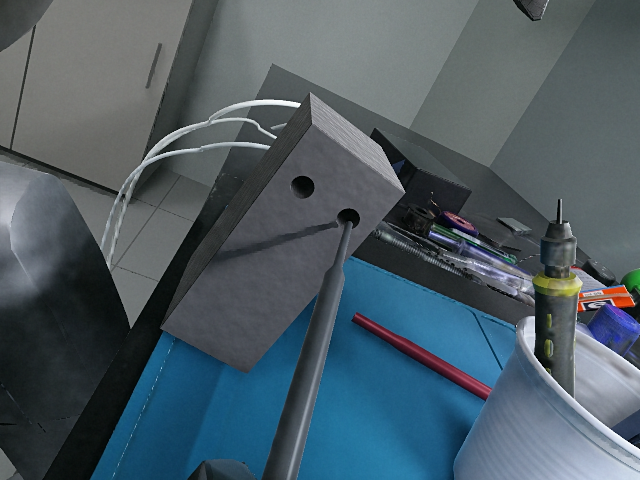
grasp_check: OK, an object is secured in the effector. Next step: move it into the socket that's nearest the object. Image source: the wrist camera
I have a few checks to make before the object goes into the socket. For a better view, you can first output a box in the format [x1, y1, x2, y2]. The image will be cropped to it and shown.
[290, 190, 390, 290]
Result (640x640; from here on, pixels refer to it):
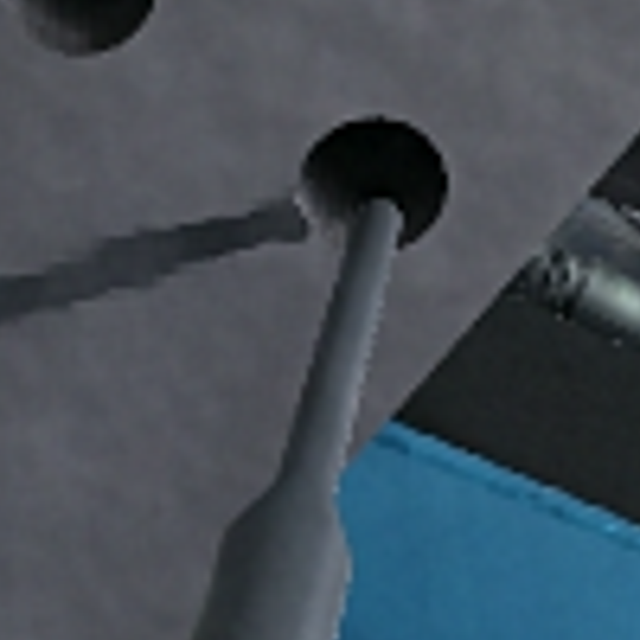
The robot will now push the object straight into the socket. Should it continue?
Not yet. Tilt the object's tail end 12 degrees right, pivoting on its leading end. Then guide it straight in.
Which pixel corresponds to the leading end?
(378,218)
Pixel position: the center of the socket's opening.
(372,187)
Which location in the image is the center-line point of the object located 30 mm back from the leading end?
(294,524)
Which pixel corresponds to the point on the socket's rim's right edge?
(446,171)
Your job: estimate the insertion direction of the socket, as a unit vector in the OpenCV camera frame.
[-0.03, -0.44, 0.90]
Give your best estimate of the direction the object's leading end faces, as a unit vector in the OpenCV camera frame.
[0.17, -0.47, 0.86]
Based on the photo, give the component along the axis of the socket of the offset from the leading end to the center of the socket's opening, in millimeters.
4.0 mm
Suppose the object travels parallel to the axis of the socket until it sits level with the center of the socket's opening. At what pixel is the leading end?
(372,188)
